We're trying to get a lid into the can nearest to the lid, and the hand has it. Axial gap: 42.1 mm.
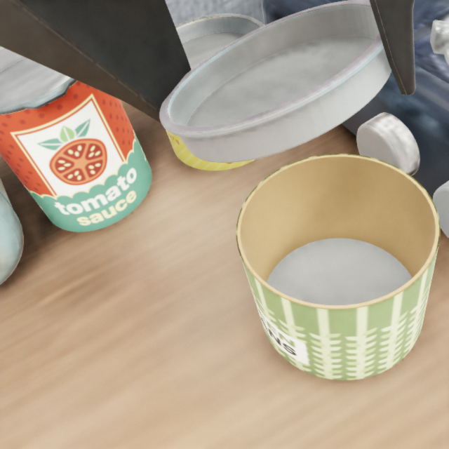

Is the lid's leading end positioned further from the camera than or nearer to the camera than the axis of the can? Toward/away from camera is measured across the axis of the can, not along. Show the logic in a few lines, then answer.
Leading end at x=281, y=97, can at x=333, y=222
Gap along the axis ≈ 42.1 mm
Pushed straight in, it lands at x=295, y=200
Its miss has a component of 25.4 px further from the camera
Scale that way ≈ 2.31 px/mm
Offset = 25.4 / 2.31 = 11.0 mm
So: Further
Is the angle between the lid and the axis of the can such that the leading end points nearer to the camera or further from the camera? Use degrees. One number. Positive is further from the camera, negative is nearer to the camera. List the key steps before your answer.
Leading end at x=281, y=97
10 mm back along its center line: x=268, y=63
If it were straight, that would be at x=277, y=65
The difference has a component of 4.4 px further from the camera
At about 2.18 px/mm, that's 4.4 / 2.18 = 2.0 mm
Its upper end leans asin(2.0 / 10) = 12° that way, so its leading end points nearer to the camera
So: -12
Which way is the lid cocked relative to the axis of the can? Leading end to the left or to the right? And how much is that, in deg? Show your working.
Leading end at x=281, y=97
10 mm back along its center line: x=268, y=63
If it were straight, that would be at x=277, y=65
The difference has a component of 9.4 px to the left
At about 3.9 px/mm, that's 9.4 / 3.9 = 2.4 mm
Its upper end leans asin(2.4 / 10) = 14° that way, so its leading end points to the right
So: Right, 14°
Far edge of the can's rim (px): x=325, y=156
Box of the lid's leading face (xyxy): [185, 41, 393, 163]
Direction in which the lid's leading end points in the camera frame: [0.42, 0.73, 0.54]
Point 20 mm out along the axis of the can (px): x=331, y=178
